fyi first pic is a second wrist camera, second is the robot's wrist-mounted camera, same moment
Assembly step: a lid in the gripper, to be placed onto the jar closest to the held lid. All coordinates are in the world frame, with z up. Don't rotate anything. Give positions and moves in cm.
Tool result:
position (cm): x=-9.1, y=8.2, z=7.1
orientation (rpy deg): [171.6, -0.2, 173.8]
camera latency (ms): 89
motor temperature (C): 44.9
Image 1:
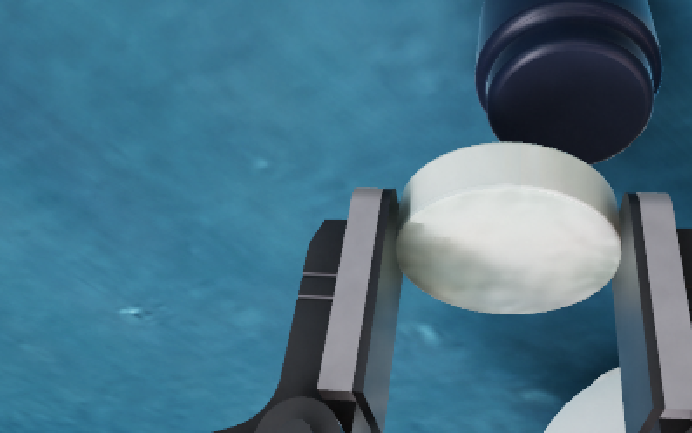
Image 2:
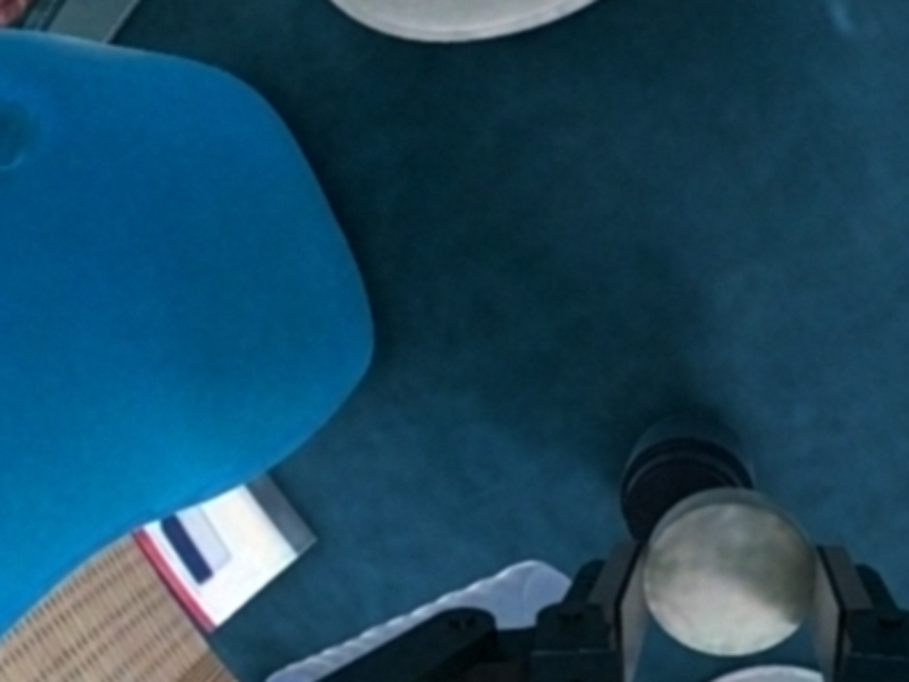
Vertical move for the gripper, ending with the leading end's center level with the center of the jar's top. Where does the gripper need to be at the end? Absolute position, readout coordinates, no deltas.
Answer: x=-9.1, y=8.2, z=4.4
